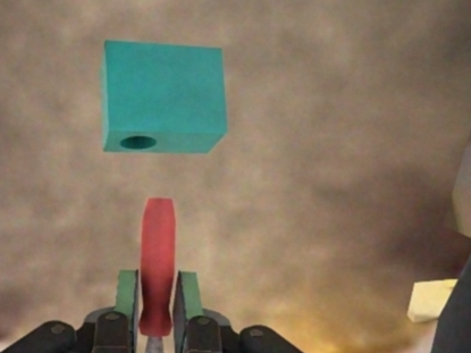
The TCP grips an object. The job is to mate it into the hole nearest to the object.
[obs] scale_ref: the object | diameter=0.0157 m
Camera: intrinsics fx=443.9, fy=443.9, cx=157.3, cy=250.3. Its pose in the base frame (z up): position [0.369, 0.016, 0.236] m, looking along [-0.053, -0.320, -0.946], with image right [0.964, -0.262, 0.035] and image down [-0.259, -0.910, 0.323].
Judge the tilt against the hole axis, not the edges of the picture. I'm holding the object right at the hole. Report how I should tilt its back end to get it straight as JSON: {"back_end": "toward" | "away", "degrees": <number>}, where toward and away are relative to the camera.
{"back_end": "toward", "degrees": 7.2}
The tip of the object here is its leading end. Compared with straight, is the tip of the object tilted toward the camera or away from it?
The tip is tilted 7.2° toward the camera.
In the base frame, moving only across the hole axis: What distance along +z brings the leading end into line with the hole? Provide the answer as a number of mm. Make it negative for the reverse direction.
5.6
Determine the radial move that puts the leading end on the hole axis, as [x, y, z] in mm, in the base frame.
[-7.7, 4.5, 5.6]
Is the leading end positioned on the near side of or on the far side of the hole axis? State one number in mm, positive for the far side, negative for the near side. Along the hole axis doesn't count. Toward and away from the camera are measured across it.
6.3
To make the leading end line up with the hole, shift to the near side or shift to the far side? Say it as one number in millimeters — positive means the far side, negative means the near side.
-6.3
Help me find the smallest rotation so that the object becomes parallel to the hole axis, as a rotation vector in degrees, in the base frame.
[-7, 4, 4]
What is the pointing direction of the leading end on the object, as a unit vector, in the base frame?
[0.29, 0.91, -0.31]
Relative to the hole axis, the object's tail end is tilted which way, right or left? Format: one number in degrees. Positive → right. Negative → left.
-4.8
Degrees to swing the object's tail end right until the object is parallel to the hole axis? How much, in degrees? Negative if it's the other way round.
4.8
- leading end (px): (159, 199)
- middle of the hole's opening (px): (138, 142)
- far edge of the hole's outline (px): (139, 149)
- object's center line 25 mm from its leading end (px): (158, 253)
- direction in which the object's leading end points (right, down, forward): [0.03, -1.00, -0.01]
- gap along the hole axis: 25.0 mm
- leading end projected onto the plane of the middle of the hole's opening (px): (156, 146)
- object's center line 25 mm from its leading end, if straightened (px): (162, 253)
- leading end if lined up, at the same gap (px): (140, 197)
